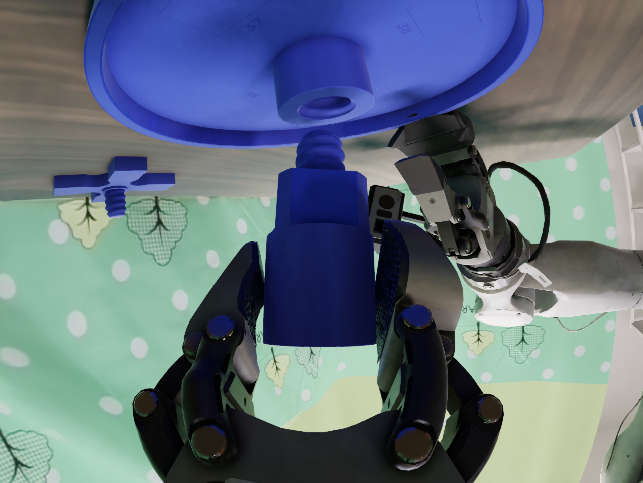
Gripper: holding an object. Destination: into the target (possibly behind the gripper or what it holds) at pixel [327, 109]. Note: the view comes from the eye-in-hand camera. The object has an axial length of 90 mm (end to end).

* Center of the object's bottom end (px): (320, 139)
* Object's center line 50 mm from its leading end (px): (319, 242)
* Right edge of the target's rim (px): (355, 105)
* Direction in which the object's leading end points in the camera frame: [0.00, -0.96, 0.29]
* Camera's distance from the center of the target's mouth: 14.4 cm
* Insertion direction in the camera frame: [-0.14, -0.99, -0.02]
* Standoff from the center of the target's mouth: 11.4 mm
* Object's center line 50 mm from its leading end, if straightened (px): (335, 246)
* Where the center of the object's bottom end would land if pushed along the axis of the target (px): (316, 117)

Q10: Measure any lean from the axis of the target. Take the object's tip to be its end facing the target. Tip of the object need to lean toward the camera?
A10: Yes

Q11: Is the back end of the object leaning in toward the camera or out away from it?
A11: toward

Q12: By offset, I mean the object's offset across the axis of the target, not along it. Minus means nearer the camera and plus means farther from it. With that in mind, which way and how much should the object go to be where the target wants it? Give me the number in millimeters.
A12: -8.8 mm

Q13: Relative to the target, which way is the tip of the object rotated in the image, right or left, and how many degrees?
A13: Right, 7 degrees
